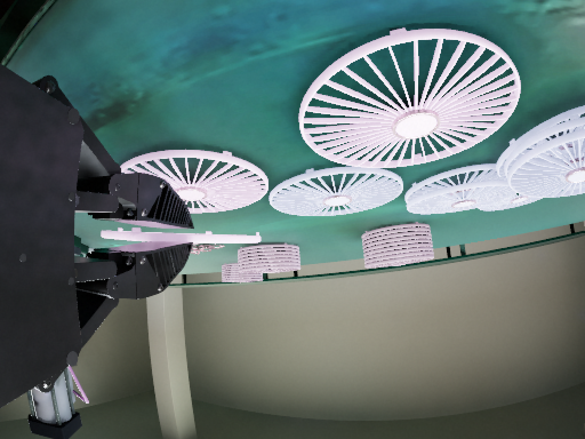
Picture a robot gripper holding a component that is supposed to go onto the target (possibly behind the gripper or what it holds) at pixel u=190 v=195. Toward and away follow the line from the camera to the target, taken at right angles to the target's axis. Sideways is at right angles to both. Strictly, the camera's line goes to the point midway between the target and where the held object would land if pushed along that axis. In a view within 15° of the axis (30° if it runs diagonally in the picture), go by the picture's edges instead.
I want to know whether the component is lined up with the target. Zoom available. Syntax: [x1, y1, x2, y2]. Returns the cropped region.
[80, 90, 330, 340]
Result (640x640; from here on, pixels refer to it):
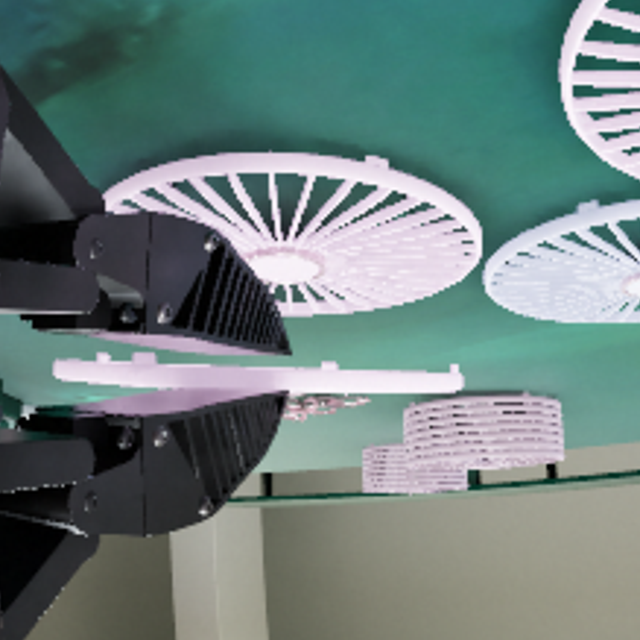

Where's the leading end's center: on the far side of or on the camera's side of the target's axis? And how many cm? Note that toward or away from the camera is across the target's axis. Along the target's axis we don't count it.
Hard to tell from this view: somewhere between 0.60 cm to the camera's side and 0.80 cm to the far side. I'd look again from closer, or from another side.

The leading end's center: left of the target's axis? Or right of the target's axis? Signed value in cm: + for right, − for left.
-0.74

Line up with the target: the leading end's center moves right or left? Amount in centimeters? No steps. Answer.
Right, 0.74 cm

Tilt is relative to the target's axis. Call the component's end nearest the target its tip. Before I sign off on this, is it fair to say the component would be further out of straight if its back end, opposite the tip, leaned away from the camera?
Yes

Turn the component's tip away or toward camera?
away
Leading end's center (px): (258, 359)
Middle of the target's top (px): (281, 271)
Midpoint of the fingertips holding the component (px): (242, 370)
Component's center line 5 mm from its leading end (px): (258, 373)
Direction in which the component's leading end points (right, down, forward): [0.02, -1.00, 0.06]
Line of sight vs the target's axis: 71.0°
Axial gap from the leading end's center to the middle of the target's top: 3.06 cm
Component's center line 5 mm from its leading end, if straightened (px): (258, 373)
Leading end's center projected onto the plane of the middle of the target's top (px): (261, 273)
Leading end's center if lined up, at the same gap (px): (279, 357)
